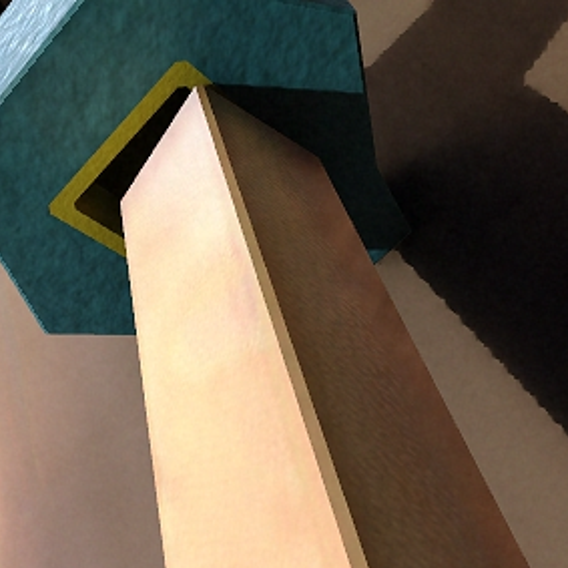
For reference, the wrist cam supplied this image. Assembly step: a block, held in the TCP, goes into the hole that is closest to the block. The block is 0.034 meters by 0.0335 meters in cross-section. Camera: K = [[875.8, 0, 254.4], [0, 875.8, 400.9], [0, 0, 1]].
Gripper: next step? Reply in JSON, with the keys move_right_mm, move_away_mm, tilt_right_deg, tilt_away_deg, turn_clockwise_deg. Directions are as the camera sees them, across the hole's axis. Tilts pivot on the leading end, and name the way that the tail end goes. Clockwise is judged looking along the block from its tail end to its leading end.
{"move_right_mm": -7.9, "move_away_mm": 1.1, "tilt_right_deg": 4, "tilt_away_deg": 10, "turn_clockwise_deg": 9}
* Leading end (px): x=219, y=181
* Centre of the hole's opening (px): x=185, y=189
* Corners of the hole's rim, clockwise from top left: x=181, y=82, x=294, y=174, x=189, y=277, x=70, y=206
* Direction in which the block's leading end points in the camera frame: [-0.17, -0.65, 0.74]
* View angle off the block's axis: 28°
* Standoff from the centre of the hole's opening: 4 mm
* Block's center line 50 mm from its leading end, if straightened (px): x=288, y=329
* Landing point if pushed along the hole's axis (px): x=215, y=172
